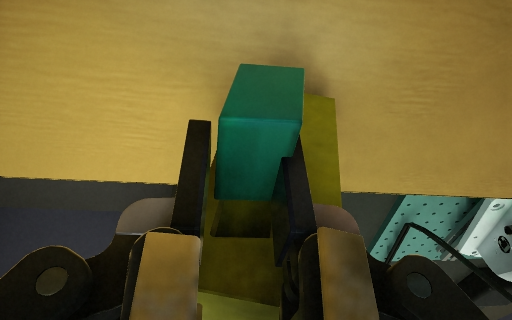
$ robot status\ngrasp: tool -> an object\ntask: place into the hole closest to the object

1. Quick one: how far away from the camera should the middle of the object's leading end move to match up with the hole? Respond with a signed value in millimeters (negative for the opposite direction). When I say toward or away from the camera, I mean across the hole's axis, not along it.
-2.6
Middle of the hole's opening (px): [248, 201]
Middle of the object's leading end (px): [253, 169]
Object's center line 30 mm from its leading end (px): [262, 99]
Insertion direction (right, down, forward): [-0.11, 0.68, 0.72]
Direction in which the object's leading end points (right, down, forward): [-0.10, 0.72, 0.69]
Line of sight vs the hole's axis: 36°
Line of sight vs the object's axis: 45°
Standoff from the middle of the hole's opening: 16.6 mm
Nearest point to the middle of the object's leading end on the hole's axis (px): [252, 174]
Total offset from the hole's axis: 2.6 mm
